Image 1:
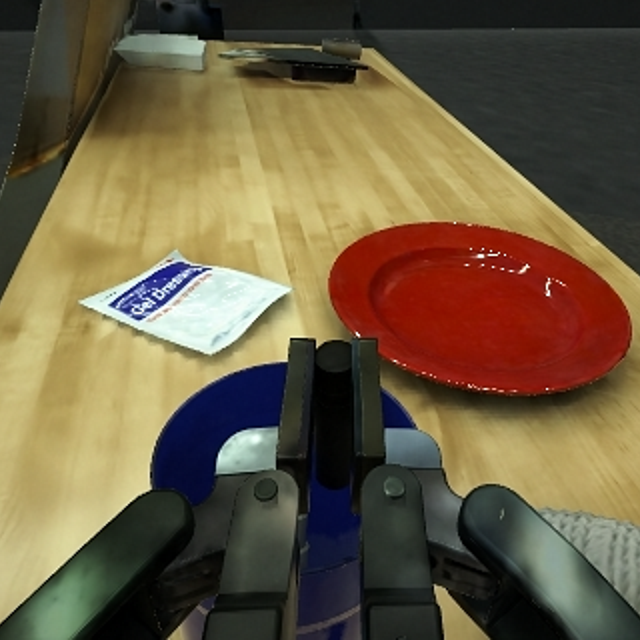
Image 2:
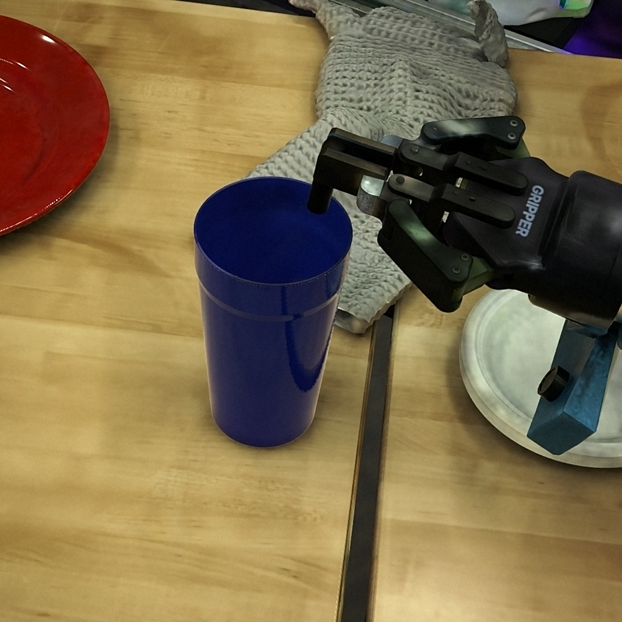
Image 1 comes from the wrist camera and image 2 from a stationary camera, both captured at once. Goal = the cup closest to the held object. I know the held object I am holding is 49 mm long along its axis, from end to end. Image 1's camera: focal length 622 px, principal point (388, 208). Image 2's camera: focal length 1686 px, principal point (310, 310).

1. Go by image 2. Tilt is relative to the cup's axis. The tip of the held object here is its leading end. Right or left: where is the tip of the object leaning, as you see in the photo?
left
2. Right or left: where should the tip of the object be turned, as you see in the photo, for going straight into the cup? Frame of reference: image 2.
right
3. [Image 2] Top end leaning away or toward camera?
toward
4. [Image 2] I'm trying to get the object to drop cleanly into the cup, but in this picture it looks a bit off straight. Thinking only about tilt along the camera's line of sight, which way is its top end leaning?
Toward the camera
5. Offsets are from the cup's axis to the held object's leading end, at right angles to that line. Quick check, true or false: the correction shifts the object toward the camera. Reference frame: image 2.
True
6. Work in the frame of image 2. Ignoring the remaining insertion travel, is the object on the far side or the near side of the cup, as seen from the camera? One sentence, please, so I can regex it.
It is on the far side.
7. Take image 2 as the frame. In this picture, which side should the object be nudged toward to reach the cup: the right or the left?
It should be nudged toward the left.
